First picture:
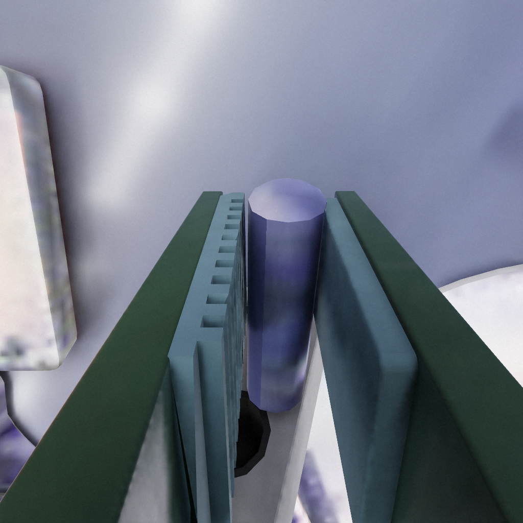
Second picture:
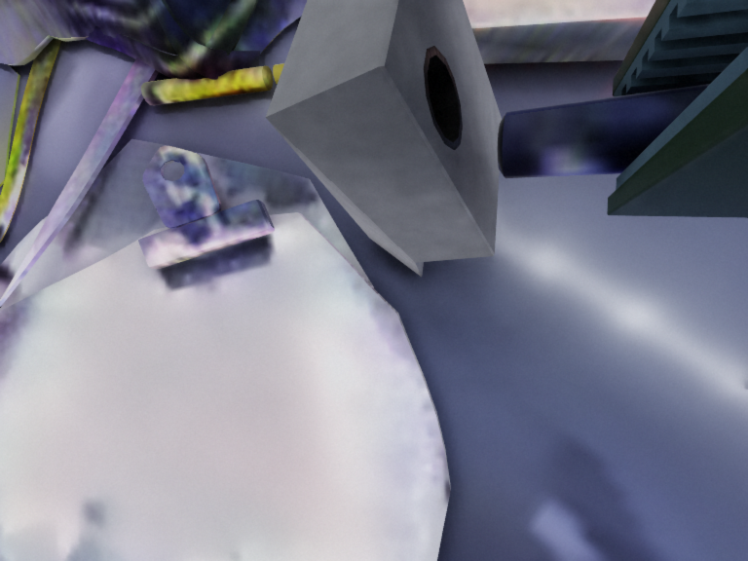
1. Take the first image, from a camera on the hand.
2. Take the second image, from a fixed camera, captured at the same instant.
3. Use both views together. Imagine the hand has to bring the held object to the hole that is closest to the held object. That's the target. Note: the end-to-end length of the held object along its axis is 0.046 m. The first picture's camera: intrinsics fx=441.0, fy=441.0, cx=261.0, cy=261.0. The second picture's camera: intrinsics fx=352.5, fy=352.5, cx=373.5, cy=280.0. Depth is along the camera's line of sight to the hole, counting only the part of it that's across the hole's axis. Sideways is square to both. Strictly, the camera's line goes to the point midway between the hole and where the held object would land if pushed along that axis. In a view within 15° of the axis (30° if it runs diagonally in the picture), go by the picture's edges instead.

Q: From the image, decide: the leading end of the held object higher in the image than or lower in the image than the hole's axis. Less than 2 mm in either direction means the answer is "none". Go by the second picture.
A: lower
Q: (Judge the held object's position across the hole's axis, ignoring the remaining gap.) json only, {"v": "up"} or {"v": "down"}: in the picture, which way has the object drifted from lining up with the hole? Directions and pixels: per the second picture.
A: {"v": "down"}
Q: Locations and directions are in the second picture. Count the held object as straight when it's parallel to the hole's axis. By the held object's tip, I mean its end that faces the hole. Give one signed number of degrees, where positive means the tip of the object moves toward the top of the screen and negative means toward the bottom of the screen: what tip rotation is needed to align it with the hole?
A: -9
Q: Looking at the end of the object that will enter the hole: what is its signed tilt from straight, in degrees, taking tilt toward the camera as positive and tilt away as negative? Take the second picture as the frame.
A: 4°
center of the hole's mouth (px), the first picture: [226, 430]
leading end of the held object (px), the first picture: [275, 390]
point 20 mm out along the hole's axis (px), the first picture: [212, 380]
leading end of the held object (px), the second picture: [500, 146]
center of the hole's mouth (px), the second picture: [445, 100]
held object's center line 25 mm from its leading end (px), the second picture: [654, 133]
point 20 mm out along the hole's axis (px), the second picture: [548, 65]
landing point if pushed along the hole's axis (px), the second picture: [450, 158]
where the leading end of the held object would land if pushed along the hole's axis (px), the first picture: [278, 415]
